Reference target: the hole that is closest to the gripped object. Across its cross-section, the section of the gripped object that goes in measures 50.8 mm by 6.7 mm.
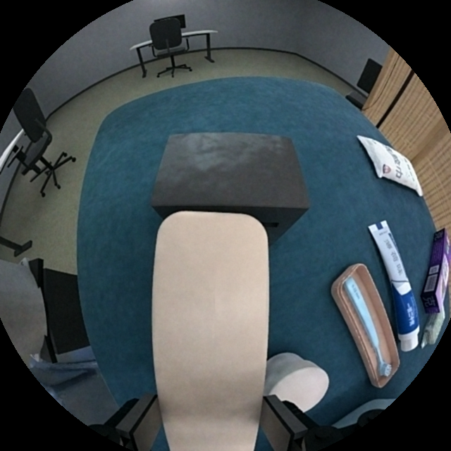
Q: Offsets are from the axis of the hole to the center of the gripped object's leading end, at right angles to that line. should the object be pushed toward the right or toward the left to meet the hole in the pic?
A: toward the right
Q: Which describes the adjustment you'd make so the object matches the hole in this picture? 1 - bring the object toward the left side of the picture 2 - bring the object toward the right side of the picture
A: 2
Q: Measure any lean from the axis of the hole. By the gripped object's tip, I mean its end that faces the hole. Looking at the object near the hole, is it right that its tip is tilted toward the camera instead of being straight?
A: Yes
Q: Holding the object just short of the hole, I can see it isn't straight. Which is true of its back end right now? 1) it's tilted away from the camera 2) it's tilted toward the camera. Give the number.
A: 1
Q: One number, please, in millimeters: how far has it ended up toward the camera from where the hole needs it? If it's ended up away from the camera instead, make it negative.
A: +20.6 mm
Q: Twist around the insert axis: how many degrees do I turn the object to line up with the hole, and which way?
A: 5°, counterclockwise
